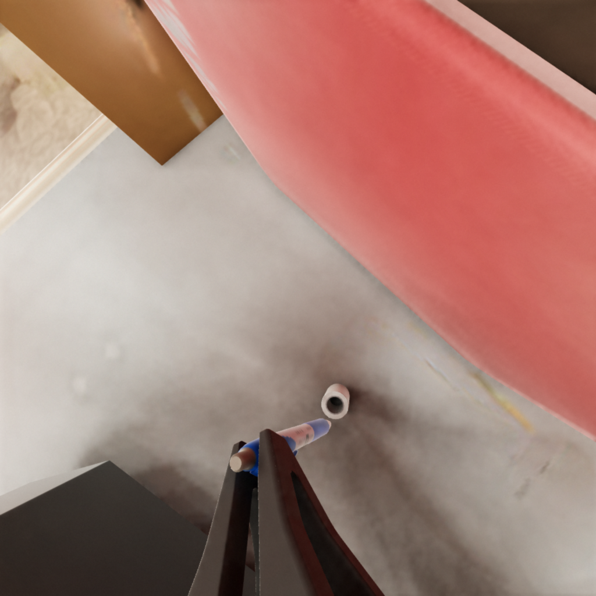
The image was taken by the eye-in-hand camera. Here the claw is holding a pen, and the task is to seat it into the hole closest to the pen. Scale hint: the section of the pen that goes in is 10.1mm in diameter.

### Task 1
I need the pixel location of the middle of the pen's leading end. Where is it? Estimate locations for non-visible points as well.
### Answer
(328, 423)

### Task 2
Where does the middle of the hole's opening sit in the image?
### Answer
(334, 405)

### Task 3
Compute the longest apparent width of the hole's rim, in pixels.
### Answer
17 px

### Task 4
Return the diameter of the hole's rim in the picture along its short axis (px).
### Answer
16 px

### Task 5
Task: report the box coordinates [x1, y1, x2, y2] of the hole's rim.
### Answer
[326, 396, 342, 413]

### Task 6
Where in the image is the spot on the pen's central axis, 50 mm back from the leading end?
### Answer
(310, 431)

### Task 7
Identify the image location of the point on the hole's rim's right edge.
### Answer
(343, 405)

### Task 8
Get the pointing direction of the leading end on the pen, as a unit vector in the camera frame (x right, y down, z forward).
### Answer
[0.29, 0.29, 0.91]

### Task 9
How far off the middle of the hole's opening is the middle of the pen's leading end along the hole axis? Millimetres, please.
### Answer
Unclear from nearly end-on: roughly 9 to 35 mm. A look from the side would settle it.

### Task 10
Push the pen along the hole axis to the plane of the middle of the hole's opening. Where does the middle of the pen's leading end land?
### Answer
(331, 414)

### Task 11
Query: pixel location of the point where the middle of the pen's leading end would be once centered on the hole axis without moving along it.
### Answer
(332, 413)

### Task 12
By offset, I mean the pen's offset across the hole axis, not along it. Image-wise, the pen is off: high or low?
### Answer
Low

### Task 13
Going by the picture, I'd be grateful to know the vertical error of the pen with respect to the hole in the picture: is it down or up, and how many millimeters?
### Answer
Down, 7.7 mm

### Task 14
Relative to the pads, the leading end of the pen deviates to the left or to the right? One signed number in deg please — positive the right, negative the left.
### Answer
0

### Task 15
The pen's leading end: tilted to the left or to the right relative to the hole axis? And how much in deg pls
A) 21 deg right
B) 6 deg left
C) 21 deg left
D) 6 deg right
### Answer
D

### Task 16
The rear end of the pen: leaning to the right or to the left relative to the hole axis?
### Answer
Left

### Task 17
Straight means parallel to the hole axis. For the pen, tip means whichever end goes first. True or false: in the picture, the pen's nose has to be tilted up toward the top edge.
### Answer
True

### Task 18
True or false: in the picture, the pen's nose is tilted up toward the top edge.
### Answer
False
